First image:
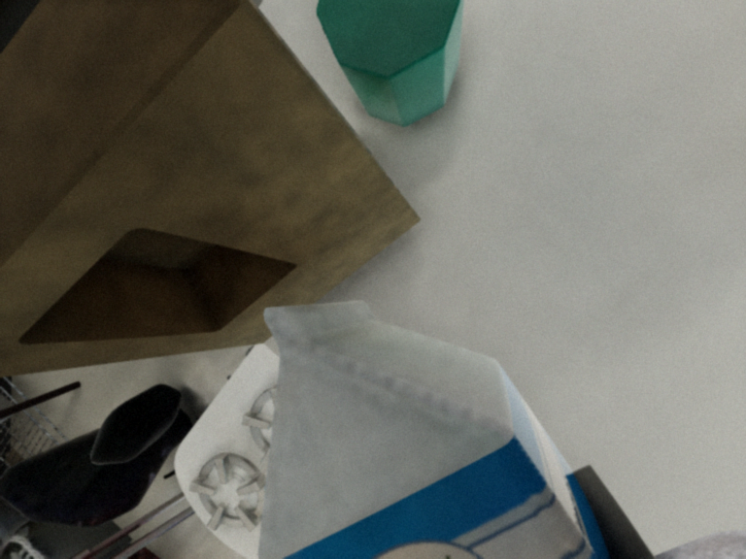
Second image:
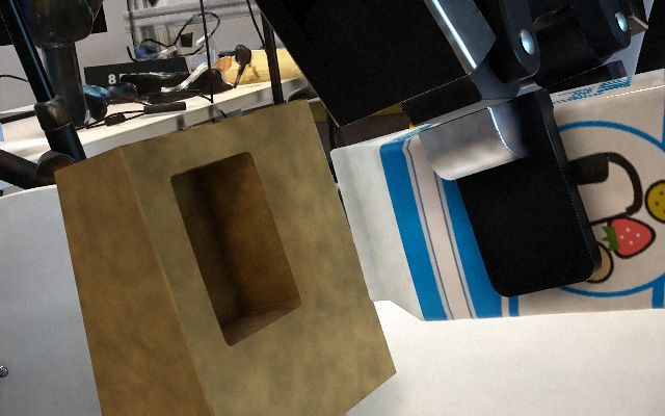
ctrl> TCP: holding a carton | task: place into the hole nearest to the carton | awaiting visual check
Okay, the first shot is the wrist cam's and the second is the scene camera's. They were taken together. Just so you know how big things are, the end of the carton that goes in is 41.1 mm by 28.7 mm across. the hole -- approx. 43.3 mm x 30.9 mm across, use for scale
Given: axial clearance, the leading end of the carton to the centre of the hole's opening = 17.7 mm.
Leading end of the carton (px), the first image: (326, 303)
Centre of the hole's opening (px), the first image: (189, 296)
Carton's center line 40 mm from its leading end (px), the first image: (444, 499)
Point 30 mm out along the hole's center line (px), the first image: (254, 428)
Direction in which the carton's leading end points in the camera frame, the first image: [-0.53, -0.83, 0.19]
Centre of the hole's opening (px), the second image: (239, 244)
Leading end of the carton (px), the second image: (350, 226)
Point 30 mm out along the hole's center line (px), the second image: (331, 221)
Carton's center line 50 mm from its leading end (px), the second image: (525, 201)
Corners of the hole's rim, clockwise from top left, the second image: (167, 176), (250, 149), (302, 305), (226, 349)
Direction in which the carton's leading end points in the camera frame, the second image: [-0.77, 0.13, 0.63]
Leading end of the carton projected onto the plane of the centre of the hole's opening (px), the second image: (299, 239)
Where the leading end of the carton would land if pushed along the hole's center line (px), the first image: (283, 233)
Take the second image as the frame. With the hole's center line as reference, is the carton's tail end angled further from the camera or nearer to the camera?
Nearer
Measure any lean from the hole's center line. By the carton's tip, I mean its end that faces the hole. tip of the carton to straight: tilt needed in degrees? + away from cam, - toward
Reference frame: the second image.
-2°
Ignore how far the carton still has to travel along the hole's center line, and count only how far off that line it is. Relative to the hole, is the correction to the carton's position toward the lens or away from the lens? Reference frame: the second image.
Toward the lens
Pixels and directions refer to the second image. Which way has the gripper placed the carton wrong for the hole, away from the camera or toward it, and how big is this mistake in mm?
Away from the camera, 23.1 mm.
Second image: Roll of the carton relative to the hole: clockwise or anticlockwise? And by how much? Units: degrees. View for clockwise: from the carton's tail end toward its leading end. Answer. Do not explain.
Anticlockwise, 1°
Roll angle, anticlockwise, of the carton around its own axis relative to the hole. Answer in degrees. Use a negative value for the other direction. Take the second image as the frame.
1
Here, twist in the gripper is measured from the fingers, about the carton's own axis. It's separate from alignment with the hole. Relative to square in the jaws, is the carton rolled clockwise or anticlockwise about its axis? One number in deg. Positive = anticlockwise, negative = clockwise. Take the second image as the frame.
1
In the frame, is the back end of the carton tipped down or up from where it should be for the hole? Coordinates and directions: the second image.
down
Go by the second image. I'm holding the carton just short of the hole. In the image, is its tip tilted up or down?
Up
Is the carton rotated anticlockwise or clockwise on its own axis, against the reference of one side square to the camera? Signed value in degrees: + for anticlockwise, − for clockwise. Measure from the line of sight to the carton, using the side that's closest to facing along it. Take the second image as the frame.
11
